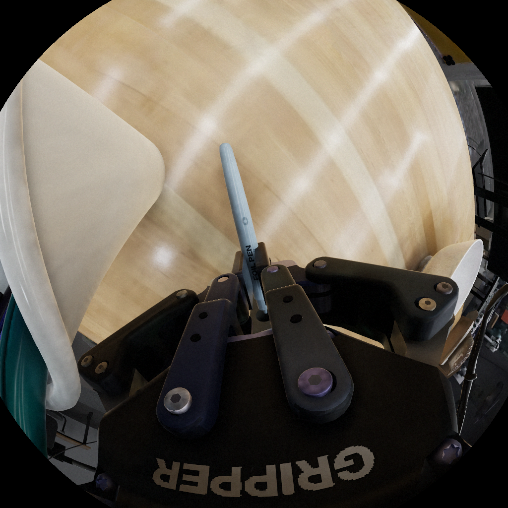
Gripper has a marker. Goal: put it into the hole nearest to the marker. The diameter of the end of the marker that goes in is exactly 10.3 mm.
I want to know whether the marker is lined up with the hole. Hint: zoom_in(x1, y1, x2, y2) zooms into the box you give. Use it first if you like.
zoom_in(210, 250, 310, 350)
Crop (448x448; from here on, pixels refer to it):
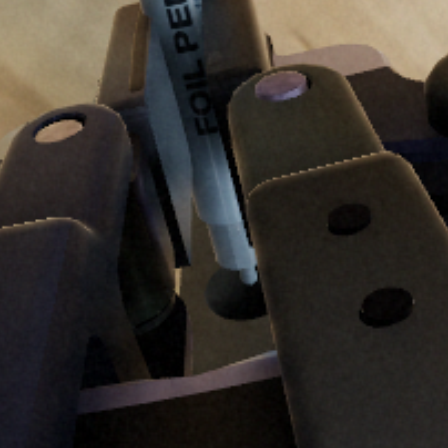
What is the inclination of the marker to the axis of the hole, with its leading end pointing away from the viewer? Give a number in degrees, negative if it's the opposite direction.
-8.3
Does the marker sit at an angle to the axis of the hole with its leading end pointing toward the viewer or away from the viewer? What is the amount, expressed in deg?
8.3 degrees toward
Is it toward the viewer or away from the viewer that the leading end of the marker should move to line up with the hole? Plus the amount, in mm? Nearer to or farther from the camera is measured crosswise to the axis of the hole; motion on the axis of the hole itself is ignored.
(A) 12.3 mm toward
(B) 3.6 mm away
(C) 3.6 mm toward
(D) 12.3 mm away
B
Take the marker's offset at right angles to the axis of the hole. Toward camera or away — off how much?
3.6 mm toward the camera.
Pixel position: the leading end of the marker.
(250, 283)
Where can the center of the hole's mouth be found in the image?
(248, 287)
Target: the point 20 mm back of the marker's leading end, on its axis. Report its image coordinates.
(223, 175)
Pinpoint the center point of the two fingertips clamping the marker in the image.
(195, 52)
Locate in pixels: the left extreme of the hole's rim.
(205, 298)
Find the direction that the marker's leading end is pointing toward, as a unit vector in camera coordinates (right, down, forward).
[0.22, 0.92, 0.33]
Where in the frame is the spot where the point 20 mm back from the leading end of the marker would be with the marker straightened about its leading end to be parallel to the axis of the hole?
(224, 186)
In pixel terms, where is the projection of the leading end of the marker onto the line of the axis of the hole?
(243, 268)
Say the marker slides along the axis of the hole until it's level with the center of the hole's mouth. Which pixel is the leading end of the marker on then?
(255, 301)
